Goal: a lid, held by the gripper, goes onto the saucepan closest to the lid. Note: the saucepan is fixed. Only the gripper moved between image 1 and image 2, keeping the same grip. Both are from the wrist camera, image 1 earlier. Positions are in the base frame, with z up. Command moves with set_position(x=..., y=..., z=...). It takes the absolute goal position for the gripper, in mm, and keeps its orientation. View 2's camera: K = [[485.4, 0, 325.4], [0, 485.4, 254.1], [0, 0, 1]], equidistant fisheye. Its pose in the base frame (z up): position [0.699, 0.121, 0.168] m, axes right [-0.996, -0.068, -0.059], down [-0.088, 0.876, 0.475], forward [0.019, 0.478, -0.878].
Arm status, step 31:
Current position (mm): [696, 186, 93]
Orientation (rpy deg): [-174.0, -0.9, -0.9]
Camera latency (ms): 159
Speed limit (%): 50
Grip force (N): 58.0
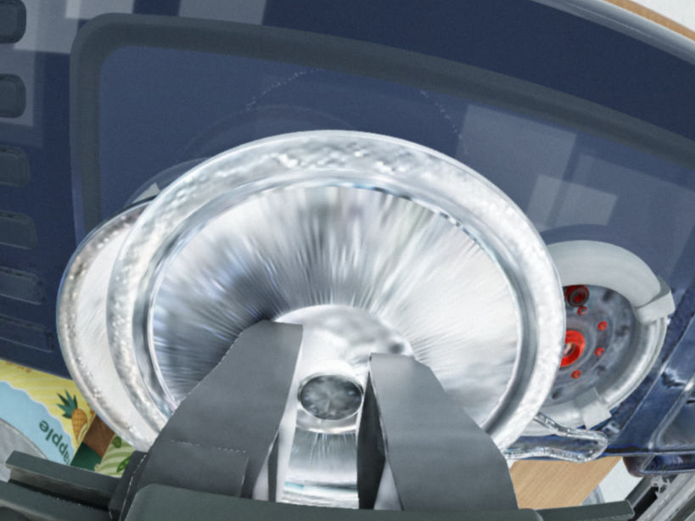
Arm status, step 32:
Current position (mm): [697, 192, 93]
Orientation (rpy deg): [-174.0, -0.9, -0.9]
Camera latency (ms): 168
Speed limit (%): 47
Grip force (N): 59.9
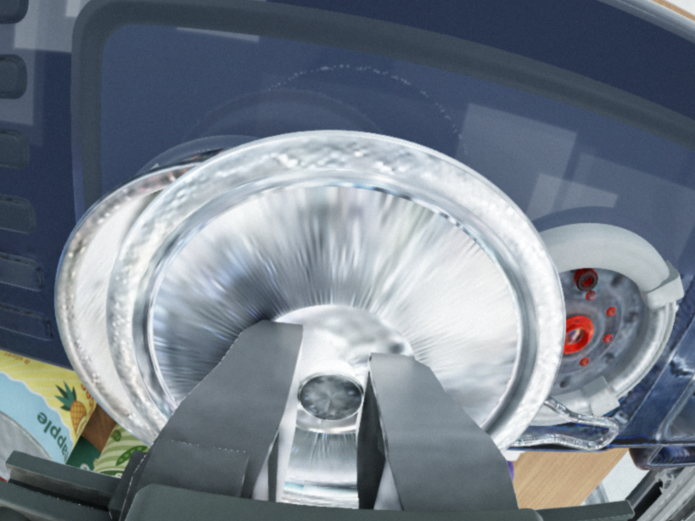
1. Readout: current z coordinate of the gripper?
93

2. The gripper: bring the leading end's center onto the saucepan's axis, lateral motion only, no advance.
set_position(x=719, y=199, z=93)

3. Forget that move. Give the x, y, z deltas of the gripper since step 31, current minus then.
[1, 6, 0]

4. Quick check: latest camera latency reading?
168 ms
